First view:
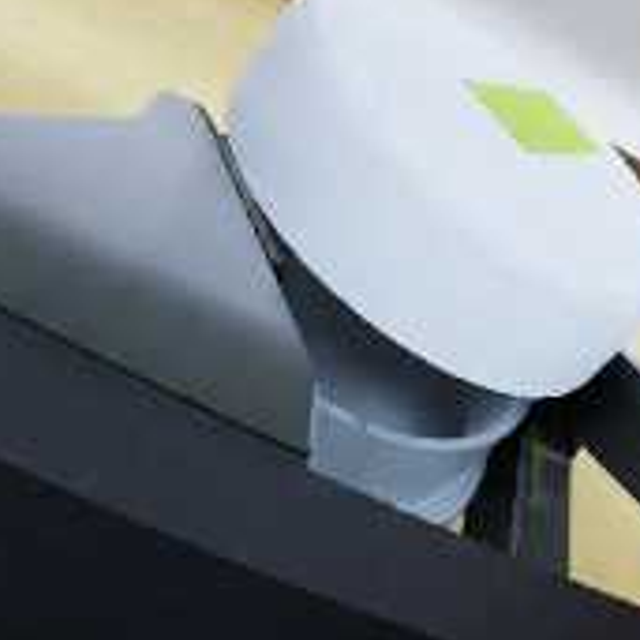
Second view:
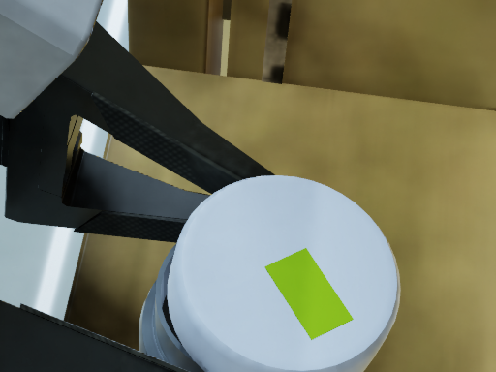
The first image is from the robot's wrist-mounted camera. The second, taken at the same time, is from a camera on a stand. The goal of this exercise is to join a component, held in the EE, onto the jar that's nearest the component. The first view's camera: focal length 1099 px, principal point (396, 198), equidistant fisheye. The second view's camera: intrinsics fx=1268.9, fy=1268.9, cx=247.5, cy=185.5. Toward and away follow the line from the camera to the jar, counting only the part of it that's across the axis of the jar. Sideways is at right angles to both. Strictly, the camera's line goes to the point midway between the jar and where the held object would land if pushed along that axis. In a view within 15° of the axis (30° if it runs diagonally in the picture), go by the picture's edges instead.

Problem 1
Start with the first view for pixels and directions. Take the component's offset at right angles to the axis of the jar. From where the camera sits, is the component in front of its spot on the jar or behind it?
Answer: behind
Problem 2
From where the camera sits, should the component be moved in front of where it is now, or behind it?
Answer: in front
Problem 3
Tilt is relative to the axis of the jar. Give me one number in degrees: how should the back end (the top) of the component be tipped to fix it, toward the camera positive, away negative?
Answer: +8°
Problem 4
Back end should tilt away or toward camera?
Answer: toward
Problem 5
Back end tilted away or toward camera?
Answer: away
